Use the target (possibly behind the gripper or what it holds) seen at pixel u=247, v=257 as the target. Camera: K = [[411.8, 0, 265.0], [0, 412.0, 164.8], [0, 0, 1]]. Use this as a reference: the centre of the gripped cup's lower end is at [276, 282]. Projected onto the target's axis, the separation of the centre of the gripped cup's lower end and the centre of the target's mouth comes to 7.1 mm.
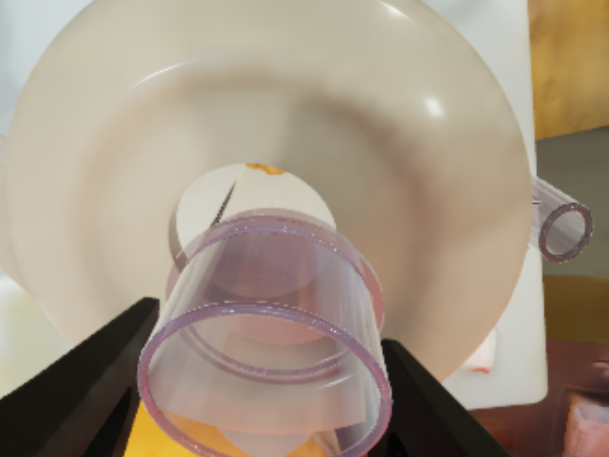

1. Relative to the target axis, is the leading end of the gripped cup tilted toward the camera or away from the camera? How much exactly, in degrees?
toward, 7 deg
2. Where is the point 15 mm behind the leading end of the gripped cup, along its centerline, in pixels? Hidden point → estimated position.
[269, 334]
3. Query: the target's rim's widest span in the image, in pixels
374 px
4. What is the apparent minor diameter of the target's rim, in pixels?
324 px
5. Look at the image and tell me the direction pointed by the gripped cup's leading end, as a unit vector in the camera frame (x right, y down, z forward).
[0.11, -0.44, 0.89]
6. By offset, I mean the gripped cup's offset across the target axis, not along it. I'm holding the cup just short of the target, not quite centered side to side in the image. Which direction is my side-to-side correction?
Leftward.
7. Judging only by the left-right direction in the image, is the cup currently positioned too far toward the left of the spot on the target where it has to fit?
No
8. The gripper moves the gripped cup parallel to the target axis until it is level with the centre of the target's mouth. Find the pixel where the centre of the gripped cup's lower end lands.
[278, 264]
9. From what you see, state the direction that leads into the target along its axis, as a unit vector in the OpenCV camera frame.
[0.10, -0.33, 0.94]
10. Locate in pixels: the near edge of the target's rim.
[279, 71]
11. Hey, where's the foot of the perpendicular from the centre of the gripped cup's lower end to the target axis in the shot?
[243, 273]
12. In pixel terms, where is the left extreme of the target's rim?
[69, 222]
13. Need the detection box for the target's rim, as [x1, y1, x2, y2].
[70, 69, 437, 397]
